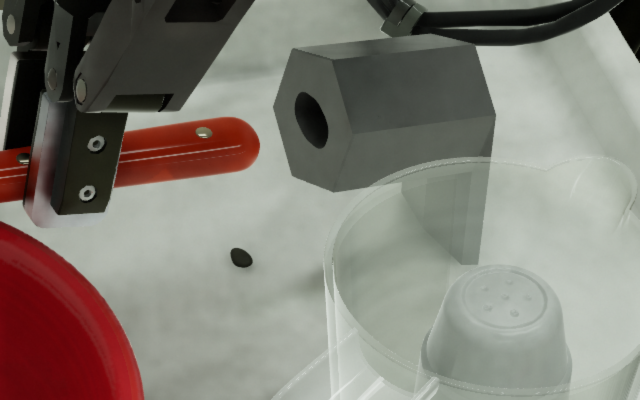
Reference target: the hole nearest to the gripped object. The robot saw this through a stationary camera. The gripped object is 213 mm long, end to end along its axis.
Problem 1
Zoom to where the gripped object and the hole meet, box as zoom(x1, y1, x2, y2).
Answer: zoom(110, 0, 460, 350)
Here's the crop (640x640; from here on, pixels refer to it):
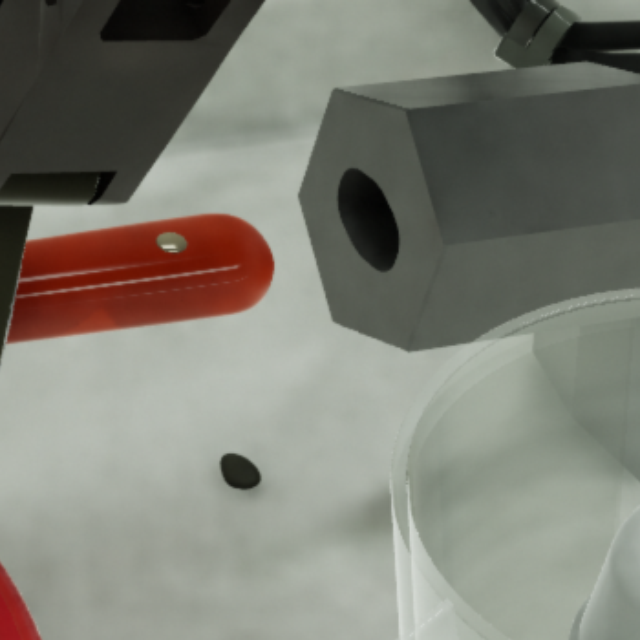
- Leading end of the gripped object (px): (269, 256)
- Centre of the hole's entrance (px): (368, 219)
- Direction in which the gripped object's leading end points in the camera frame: [0.90, -0.15, 0.40]
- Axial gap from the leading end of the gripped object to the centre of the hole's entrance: 18.4 mm
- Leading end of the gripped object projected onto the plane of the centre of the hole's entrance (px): (373, 242)
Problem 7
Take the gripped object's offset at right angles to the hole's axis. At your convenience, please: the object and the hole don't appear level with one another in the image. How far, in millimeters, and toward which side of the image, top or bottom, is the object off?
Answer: Toward the bottom, 3.6 mm
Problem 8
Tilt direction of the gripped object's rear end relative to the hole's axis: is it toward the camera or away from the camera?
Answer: Away
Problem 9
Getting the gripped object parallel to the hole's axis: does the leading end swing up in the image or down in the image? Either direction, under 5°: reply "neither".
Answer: neither
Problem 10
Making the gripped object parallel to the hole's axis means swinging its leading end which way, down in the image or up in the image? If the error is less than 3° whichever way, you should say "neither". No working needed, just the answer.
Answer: neither
